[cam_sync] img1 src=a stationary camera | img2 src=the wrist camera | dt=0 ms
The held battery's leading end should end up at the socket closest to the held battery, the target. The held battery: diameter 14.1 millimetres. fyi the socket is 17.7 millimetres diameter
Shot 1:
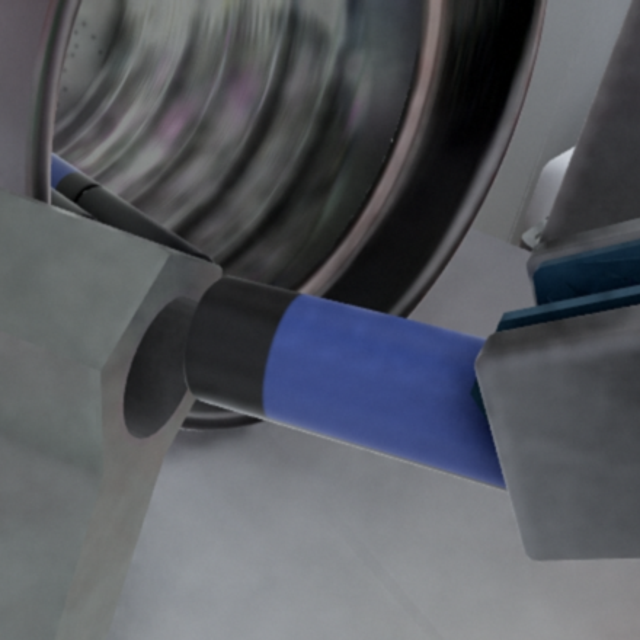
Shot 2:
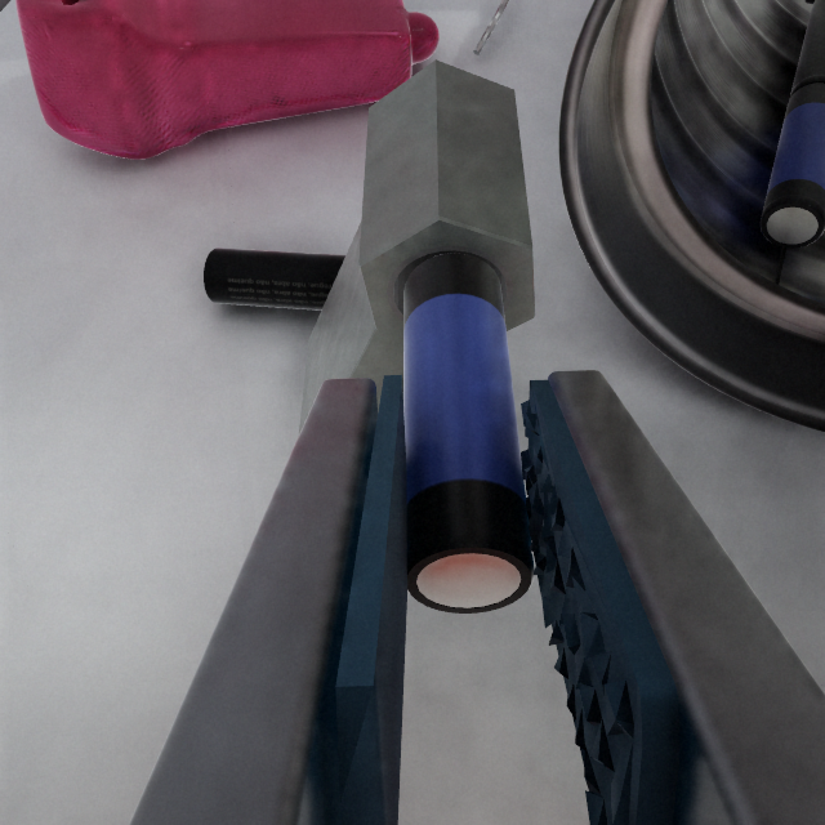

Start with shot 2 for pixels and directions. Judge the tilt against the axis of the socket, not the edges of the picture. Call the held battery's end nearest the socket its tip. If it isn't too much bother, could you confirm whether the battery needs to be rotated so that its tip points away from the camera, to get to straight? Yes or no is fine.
No
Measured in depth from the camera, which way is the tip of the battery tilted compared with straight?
Away from the camera
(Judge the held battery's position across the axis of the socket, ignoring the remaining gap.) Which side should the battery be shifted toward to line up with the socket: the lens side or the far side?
the far side
